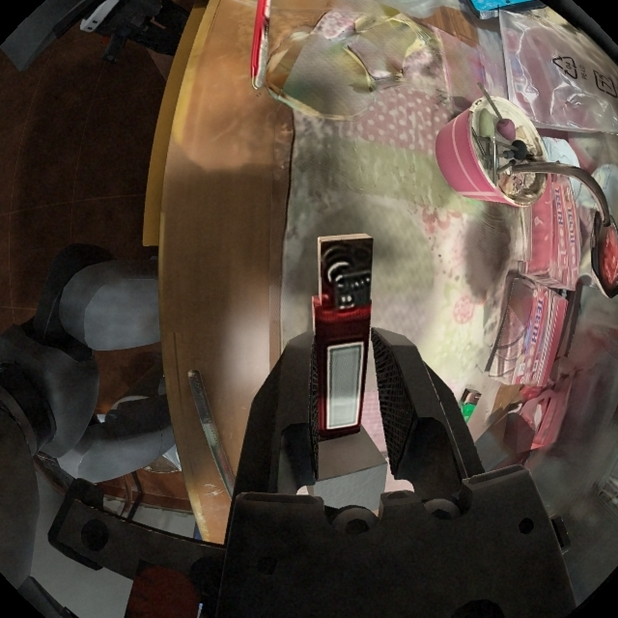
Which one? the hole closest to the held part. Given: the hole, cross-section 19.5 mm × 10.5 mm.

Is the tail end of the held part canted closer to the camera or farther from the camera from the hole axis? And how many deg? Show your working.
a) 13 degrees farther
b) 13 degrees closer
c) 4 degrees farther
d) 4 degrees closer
If it were straight, the held part would be seen about 52° from end-on
It's seen about 39° from end-on
Its tail end leans 52 - 39 = 13° closer to the camera, so its leading end points farther from the camera
Answer: b
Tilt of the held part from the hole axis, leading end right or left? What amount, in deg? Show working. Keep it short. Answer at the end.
Leading end at (338, 430)
50 mm back along its center line: (339, 340)
If it were straight, that would be at (333, 328)
The difference has a component of 4.4 px right
At about 2.66 px/mm, that's 4.4 / 2.66 = 1.7 mm
Its tail end leans asin(1.7 / 50) = 2° that way, so its leading end points left
Answer: left, 2 degrees
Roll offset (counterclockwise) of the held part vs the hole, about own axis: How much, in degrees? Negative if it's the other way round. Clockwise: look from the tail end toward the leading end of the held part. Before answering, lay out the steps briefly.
Across its leading end, its midline runs from (318, 432) to (358, 427)
Matched to the hole, that would run from (318, 434) to (357, 425)
So it's rolled about 8° clockwise
Answer: -8
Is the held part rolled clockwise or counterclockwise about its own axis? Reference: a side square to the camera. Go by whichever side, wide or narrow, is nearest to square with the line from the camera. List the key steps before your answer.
Across its leading end, its midline runs from (318, 432) to (358, 427)
Square to the camera, that would run from (318, 429) to (358, 429)
So it's rolled about 10° counterclockwise
Answer: counterclockwise
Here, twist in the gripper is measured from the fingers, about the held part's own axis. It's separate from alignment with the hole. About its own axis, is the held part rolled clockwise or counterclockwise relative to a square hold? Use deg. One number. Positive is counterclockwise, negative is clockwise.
7
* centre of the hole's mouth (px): (332, 432)
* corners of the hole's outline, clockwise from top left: (309, 429), (348, 421), (355, 433), (314, 443)
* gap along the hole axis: 1.4 mm
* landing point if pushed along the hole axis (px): (338, 432)
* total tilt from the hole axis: 12 degrees
